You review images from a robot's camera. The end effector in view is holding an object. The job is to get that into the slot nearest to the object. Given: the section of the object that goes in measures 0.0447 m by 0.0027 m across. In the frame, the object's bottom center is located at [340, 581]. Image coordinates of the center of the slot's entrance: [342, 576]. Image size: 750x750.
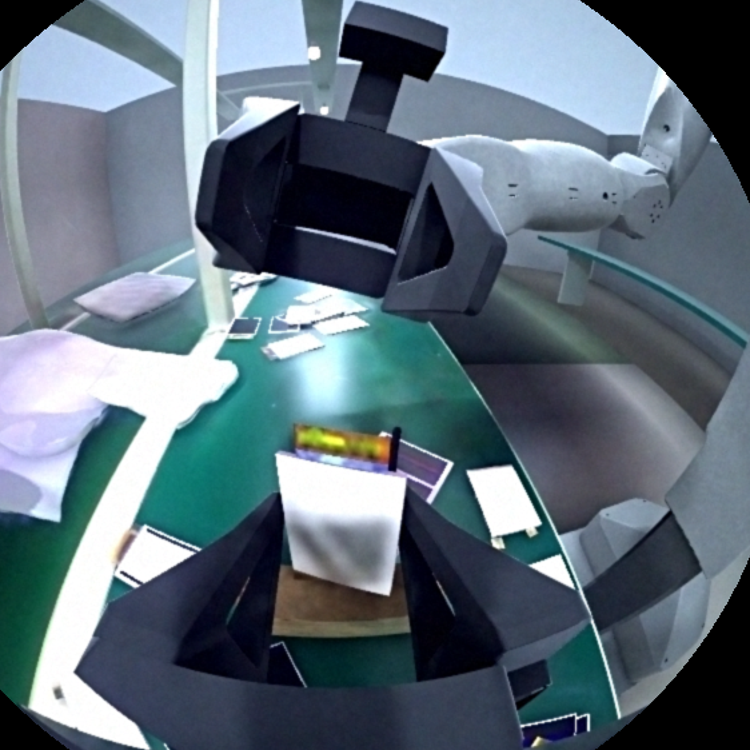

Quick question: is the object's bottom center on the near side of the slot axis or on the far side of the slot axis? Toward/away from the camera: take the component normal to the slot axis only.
Near side
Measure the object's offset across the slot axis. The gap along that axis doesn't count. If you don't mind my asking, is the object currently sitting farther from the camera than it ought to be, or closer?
closer
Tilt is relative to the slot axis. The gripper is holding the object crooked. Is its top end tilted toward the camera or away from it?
away
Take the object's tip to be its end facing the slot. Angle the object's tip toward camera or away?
away
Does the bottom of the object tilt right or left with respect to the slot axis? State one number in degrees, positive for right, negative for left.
1.2
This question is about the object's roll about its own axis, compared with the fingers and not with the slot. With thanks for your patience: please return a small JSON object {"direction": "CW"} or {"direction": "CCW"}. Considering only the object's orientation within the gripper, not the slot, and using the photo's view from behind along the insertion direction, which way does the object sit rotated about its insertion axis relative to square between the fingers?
{"direction": "CW"}
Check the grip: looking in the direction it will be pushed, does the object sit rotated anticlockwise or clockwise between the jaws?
It sits rotated clockwise between the jaws.
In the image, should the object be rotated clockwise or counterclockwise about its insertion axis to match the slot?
counterclockwise
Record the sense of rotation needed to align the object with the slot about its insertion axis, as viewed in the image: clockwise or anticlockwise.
anticlockwise
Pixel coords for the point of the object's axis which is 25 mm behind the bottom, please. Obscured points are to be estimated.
[339, 545]
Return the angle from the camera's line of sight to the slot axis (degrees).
20.6
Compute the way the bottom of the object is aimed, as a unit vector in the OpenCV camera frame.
[0.02, 0.95, 0.31]
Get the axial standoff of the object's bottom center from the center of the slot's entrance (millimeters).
8.2
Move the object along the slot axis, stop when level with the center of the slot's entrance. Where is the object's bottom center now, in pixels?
[340, 587]
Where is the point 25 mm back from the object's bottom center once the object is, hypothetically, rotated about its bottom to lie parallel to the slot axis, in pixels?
[340, 560]
